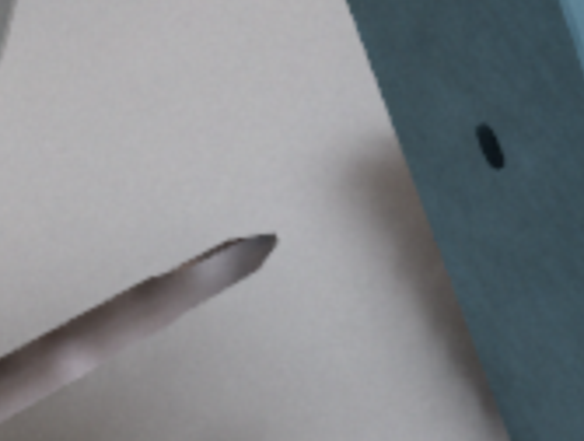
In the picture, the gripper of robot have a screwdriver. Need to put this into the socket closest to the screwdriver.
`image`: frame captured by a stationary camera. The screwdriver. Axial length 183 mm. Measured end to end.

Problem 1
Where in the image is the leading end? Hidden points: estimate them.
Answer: (275, 236)
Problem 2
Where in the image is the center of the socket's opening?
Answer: (490, 146)
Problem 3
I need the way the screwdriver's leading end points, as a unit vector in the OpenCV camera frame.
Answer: [0.62, -0.43, 0.65]
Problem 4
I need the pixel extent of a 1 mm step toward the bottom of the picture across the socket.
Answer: 9.0
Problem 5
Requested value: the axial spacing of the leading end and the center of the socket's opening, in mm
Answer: 27 mm
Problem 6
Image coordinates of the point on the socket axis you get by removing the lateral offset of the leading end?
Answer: (264, 243)
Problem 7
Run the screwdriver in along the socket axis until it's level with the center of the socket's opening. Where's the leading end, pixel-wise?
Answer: (507, 138)
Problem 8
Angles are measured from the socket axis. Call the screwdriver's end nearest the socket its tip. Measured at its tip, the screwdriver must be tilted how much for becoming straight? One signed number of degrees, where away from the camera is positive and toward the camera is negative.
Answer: -15°
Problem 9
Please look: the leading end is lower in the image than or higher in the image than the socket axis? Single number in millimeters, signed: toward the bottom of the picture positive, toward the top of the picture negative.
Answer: 0
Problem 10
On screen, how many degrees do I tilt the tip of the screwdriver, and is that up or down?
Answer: 6°, down
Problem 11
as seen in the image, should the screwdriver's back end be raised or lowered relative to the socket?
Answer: it should be raised.
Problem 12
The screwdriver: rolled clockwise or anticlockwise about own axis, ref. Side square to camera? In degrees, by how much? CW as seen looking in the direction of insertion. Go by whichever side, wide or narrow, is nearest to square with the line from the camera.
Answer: Can't tell exactly from this view: somewhere between 27° clockwise and 9° anticlockwise. I'd look again from closer, or from another side.
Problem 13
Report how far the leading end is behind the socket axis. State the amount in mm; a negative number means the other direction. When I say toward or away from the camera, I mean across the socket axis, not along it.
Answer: -6
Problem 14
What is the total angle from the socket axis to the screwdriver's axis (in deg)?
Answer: 16°
